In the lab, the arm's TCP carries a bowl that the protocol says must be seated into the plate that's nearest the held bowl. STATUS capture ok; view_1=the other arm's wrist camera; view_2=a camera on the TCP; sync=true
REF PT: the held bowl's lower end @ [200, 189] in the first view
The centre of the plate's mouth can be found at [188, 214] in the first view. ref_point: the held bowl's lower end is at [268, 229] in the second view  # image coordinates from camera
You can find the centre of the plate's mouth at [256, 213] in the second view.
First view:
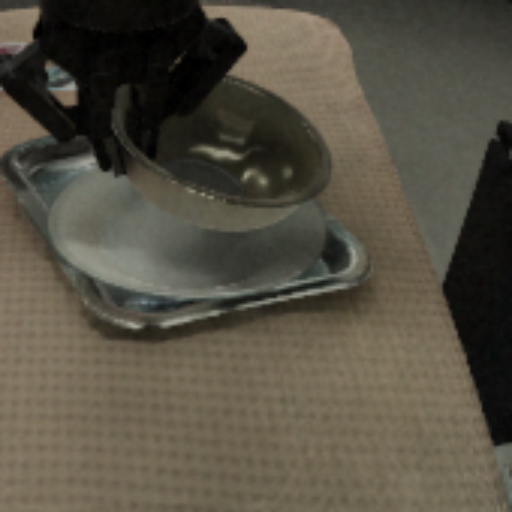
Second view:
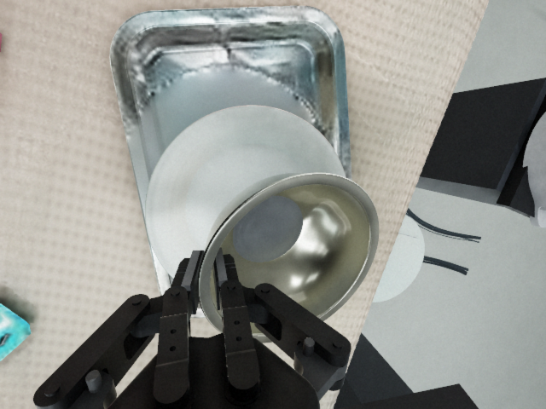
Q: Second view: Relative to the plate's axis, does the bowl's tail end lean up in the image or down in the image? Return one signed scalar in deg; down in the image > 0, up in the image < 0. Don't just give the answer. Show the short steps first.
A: Leading end at [268, 229]
50 mm back along its center line: [296, 265]
If it were straight, that would be at [286, 251]
The difference has a component of 16.1 px down in the image
At about 1.38 px/mm, that's 16.1 / 1.38 = 11.7 mm
Its tail end leans asin(11.7 / 50) = 14° that way, so its leading end points up in the image
So: +14
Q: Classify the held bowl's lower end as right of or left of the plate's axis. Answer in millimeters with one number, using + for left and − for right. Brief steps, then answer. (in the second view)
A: Leading end at [268, 229], plate at [256, 213]
Gap along the axis ≈ 25.4 mm
Pushed straight in, it lands at [261, 221]
Its miss has a component of 5.4 px right
Scale that way ≈ 1.09 px/mm
Offset = 5.4 / 1.09 = 5.0 mm
So: -5.0
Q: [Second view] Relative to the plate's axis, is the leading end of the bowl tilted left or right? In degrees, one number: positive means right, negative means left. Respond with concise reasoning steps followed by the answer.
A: Leading end at [268, 229]
50 mm back along its center line: [296, 265]
If it were straight, that would be at [286, 251]
The difference has a component of 11.2 px right
At about 1.41 px/mm, that's 11.2 / 1.41 = 7.9 mm
Its tail end leans asin(7.9 / 50) = 9° that way, so its leading end points left
So: -9
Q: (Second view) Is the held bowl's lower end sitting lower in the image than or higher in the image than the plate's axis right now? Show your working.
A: Leading end at [268, 229], plate at [256, 213]
Gap along the axis ≈ 25.4 mm
Pushed straight in, it lands at [261, 221]
Its miss has a component of 8.4 px down in the image
Scale that way ≈ 1.07 px/mm
Offset = 8.4 / 1.07 = 7.9 mm
So: lower
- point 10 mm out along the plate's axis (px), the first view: [188, 202]
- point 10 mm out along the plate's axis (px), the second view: [258, 216]
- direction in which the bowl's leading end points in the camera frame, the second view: [-0.40, -0.42, 0.81]
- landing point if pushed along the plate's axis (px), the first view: [199, 219]
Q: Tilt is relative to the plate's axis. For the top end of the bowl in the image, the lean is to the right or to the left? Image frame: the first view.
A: right
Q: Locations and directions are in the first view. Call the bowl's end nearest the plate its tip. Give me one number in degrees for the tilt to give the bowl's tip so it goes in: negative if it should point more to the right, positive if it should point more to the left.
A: -13°
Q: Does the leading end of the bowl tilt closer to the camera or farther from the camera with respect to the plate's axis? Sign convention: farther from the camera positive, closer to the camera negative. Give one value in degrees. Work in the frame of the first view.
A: +9
